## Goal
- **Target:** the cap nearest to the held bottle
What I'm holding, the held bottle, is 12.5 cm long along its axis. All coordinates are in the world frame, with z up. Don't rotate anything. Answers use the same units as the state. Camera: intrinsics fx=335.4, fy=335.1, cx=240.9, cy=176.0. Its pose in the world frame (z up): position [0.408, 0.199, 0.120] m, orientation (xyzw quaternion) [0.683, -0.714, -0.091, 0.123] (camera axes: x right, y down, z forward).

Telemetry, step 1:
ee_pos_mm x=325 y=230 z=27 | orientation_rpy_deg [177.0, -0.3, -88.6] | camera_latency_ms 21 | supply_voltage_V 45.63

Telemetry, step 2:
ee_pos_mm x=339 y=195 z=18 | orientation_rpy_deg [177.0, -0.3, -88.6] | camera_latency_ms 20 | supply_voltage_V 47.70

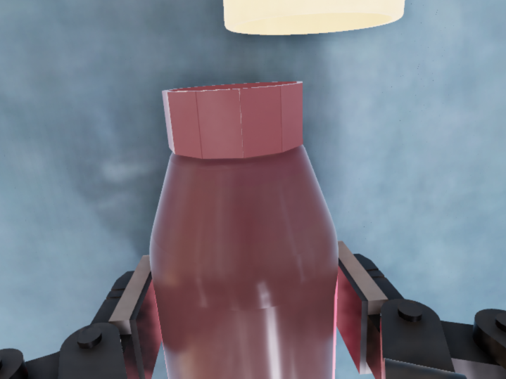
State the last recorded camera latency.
20 ms
